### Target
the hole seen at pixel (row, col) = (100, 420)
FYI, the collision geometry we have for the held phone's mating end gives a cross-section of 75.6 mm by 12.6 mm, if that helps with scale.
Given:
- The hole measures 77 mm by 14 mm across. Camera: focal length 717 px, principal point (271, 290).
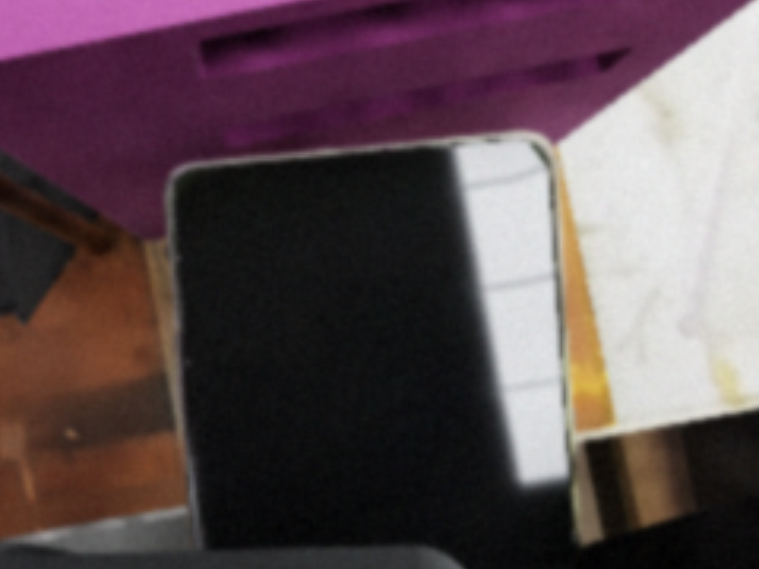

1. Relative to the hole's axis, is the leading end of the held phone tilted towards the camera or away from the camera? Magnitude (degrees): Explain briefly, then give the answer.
If it were straight, the held phone would be seen about 76° from end-on
It's seen about 81° from end-on
Its rear end leans 81 - 76 = 5° away from the camera, so its leading end points towards the camera
So: towards, 5°

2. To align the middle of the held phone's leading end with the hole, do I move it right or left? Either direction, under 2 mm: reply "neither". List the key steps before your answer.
Leading end at (349, 148), hole at (420, 100)
Gap along the axis ≈ 5.5 mm
Pushed straight in, it lands at (344, 121)
Its miss has a component of 78.6 px left
Scale that way ≈ 5.25 px/mm
Offset = 78.6 / 5.25 = 15.0 mm
So: right

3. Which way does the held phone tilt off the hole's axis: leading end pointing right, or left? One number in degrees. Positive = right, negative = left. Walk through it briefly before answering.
Leading end at (349, 148)
50 mm back along its center line: (368, 399)
If it were straight, that would be at (400, 399)
The difference has a component of 32.8 px left
At about 5.13 px/mm, that's 32.8 / 5.13 = 6.4 mm
Its rear end leans asin(6.4 / 50) = 7° that way, so its leading end points right
So: 7

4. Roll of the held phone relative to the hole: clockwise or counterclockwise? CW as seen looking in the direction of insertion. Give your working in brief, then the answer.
Across its leading end, its midline runs from (176, 166) to (535, 130)
Matched to the hole, that would run from (172, 163) to (528, 134)
So it's rolled about 7° counterclockwise
So: counterclockwise
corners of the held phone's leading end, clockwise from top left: (168, 162), (542, 124), (528, 135), (184, 169)
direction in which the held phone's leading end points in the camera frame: [-0.08, -1.00, -0.03]
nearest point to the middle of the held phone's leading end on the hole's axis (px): (425, 127)
